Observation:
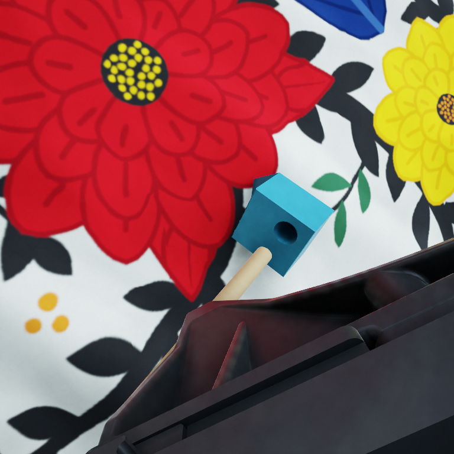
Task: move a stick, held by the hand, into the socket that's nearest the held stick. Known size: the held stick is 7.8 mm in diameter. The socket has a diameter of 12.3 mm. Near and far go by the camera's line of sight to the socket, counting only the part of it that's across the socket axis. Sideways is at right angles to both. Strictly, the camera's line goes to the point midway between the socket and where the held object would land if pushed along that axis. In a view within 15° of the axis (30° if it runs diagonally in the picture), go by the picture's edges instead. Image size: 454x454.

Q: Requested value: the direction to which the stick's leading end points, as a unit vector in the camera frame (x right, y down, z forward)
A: [0.56, -0.56, 0.61]

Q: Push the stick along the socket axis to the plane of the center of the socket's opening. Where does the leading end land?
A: (279, 238)

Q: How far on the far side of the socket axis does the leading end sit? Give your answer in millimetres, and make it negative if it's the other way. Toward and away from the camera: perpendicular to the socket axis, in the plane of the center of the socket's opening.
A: 5.0

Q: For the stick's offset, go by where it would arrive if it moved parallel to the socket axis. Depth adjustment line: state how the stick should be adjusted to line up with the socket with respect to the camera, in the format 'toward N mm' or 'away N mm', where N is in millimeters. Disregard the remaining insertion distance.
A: toward 5.0 mm

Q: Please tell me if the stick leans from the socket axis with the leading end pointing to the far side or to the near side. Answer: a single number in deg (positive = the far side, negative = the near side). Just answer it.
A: -11

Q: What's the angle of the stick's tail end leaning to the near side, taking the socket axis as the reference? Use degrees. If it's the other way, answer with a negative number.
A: -11

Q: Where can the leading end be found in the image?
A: (265, 252)

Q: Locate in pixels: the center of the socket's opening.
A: (285, 233)

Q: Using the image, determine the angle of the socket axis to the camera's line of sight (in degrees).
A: 36

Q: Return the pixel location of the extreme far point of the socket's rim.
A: (278, 240)

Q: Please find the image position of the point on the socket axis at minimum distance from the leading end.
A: (271, 246)
